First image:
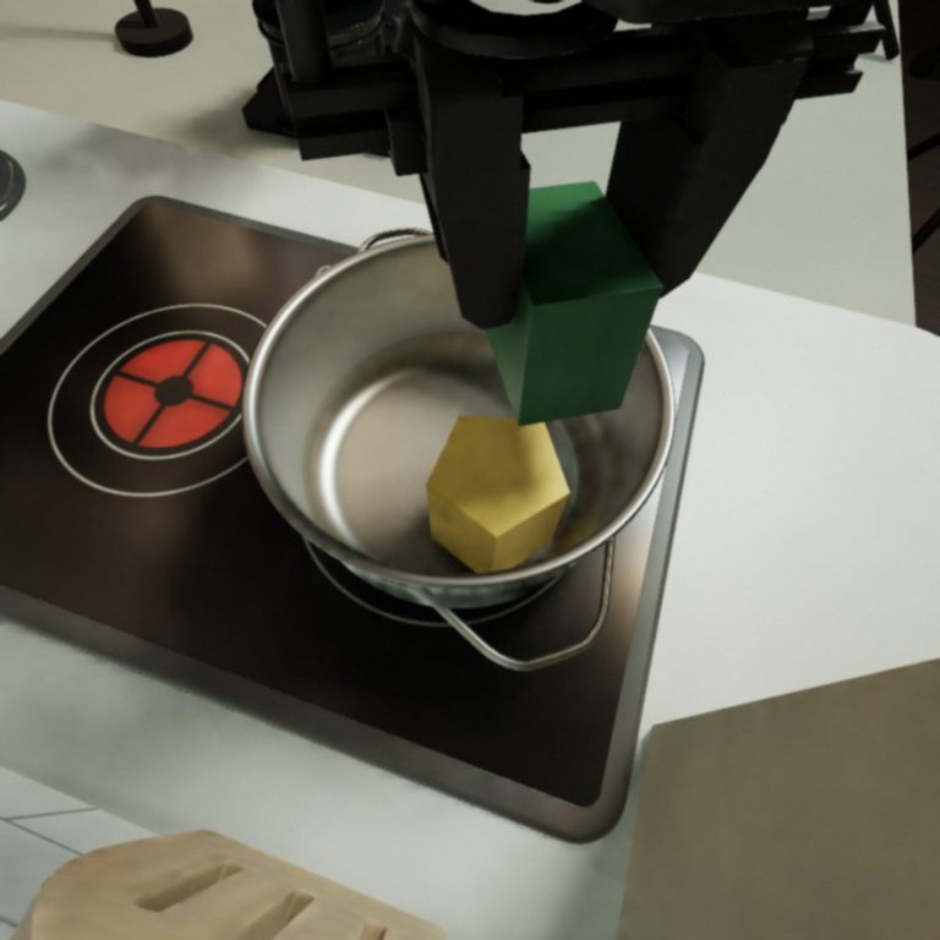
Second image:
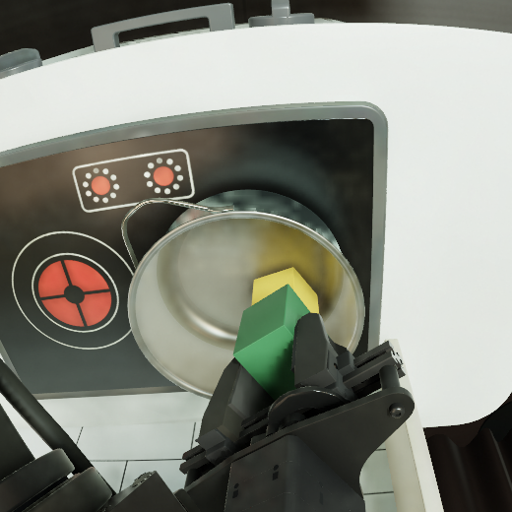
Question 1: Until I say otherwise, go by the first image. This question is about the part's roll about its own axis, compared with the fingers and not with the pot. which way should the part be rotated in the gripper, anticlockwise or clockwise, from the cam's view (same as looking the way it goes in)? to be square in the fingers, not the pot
anticlockwise
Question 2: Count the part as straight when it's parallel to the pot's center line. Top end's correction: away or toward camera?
toward
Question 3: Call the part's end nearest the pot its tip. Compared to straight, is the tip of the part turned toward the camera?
Yes
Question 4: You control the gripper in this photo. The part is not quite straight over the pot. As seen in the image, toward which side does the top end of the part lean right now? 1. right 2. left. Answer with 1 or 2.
2
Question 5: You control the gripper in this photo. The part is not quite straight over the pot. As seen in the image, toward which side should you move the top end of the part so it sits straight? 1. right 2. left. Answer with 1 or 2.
1
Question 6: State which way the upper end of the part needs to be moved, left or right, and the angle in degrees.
Right, 2 degrees
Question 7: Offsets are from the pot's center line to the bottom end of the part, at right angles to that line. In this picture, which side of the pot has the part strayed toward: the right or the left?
It has strayed toward the right.
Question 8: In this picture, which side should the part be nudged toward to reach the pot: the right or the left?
It should be nudged toward the left.
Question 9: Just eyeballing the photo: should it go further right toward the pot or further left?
It should go further left.
